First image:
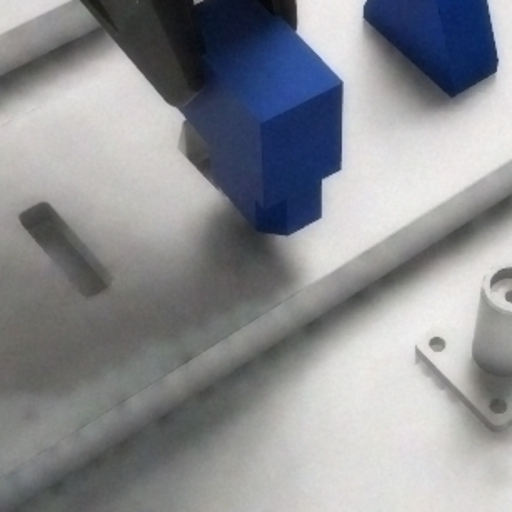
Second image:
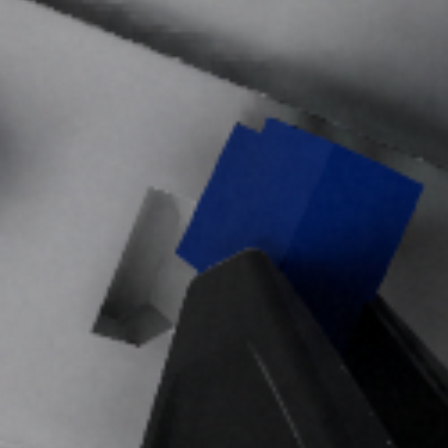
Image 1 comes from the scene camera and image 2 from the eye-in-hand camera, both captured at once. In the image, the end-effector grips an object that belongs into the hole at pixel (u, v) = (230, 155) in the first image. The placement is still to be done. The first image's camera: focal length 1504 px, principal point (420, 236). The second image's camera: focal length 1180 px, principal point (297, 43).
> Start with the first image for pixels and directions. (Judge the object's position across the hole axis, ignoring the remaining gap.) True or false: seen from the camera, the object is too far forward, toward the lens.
True
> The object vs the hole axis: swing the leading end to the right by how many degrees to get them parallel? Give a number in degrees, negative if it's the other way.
-0.4
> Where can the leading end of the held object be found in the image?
(260, 190)
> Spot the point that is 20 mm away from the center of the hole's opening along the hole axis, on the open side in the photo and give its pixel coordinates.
(224, 56)
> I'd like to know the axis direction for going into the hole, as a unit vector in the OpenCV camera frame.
[-0.06, 0.61, 0.79]
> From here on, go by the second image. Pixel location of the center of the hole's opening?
(157, 271)
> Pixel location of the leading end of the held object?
(234, 200)
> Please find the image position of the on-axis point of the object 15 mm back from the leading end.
(288, 231)
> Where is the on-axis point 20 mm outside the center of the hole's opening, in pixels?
(219, 321)
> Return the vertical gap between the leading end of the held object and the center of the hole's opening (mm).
6.0
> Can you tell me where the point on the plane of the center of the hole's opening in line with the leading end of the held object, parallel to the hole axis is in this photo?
(216, 189)
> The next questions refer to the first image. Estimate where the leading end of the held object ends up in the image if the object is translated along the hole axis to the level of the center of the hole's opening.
(261, 218)
